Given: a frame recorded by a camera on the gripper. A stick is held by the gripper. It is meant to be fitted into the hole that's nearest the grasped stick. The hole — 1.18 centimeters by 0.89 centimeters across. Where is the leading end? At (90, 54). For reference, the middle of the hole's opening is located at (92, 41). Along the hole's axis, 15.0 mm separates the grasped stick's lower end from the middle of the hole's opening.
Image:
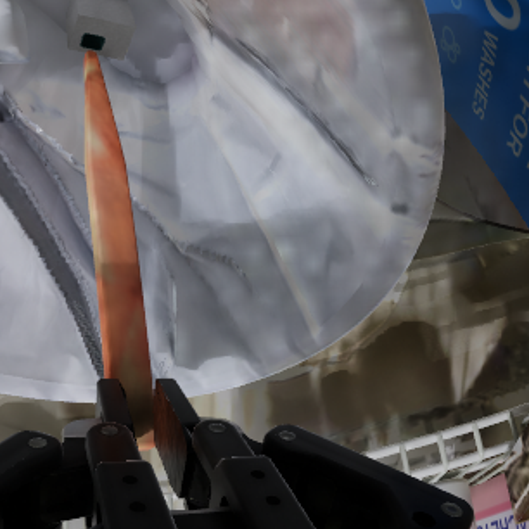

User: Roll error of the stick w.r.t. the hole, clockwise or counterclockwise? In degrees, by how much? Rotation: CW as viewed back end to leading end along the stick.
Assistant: Hard to tell from this view: probably between 22° clockwise and 7° counterclockwise. I'd look again from closer, or from another side.
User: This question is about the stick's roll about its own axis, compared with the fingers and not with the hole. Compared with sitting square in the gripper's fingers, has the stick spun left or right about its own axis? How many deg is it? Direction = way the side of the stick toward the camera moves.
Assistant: Hard to tell from this view: probably between 7° left and 21° right. A closer look or another angle would help.
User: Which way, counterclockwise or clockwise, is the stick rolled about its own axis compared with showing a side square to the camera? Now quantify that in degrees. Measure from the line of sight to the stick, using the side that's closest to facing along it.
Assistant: Unclear from this view: somewhere between 48° clockwise and 20° clockwise. I'd look again from closer, or from another side.
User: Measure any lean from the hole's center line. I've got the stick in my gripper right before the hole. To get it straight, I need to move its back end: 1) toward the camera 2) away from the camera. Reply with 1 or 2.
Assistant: 1
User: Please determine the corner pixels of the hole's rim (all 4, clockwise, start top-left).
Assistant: (84, 33), (104, 37), (100, 50), (80, 46)
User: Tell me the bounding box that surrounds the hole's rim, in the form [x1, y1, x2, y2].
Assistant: [80, 33, 104, 50]
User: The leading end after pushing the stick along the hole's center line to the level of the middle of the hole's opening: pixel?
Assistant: (88, 42)
